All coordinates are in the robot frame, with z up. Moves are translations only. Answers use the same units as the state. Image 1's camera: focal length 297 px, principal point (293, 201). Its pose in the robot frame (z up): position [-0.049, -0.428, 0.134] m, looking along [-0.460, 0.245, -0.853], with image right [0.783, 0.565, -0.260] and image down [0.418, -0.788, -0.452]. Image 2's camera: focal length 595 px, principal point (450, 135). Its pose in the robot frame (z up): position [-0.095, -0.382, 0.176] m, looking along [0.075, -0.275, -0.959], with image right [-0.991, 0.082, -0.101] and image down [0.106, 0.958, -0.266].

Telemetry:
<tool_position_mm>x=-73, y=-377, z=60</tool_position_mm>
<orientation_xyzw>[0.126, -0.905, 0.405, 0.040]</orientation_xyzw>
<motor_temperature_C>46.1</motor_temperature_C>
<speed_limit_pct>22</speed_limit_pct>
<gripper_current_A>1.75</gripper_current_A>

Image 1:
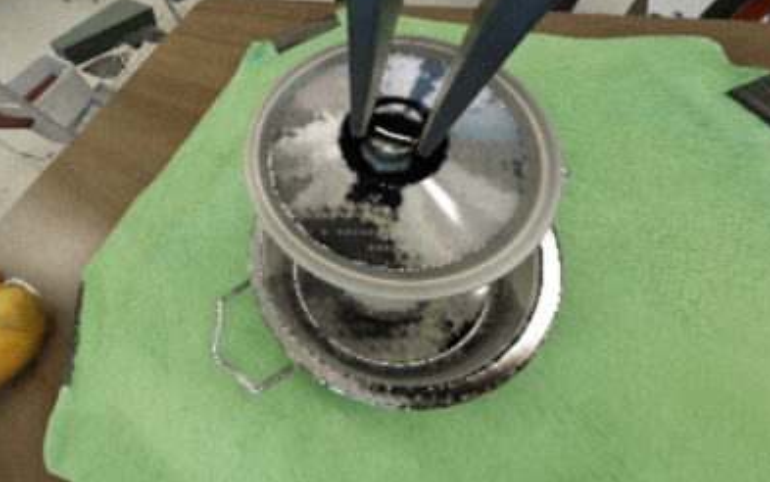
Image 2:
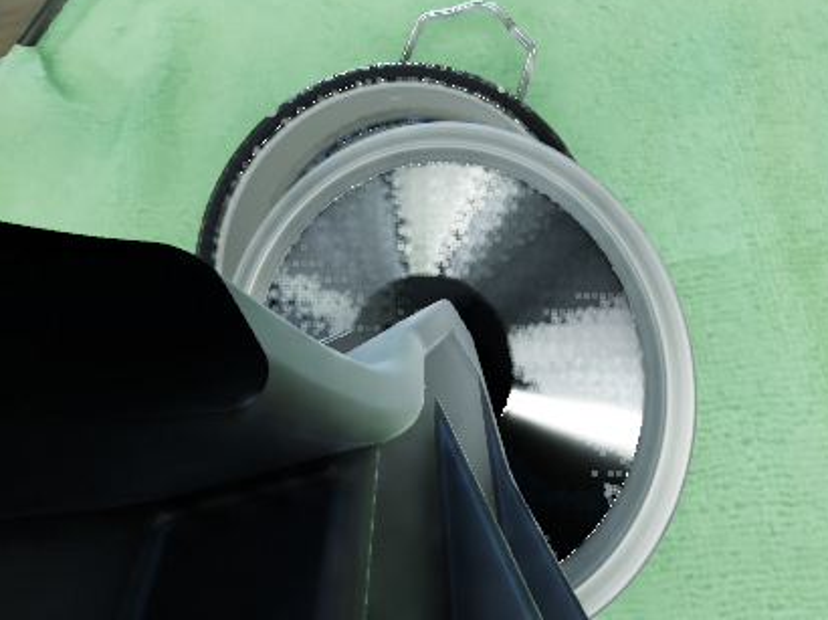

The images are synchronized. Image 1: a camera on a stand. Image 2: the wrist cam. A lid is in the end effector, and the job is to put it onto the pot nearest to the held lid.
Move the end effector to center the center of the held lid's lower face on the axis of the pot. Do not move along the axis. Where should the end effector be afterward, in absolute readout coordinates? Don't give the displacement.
x=-63, y=-400, z=60
